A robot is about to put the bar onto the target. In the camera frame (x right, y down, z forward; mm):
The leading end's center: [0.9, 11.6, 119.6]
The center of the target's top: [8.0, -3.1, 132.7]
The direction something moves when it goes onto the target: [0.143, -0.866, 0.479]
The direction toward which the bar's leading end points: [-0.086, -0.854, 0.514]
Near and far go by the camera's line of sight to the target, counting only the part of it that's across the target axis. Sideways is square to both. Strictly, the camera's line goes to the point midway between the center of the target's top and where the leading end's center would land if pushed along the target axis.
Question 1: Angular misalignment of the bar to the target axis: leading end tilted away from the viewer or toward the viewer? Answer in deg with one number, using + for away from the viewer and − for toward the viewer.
3

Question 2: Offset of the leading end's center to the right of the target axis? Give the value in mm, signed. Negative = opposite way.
-4

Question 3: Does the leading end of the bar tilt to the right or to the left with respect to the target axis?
Left

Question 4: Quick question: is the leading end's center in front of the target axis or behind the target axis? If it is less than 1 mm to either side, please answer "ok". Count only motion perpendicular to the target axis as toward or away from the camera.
In front
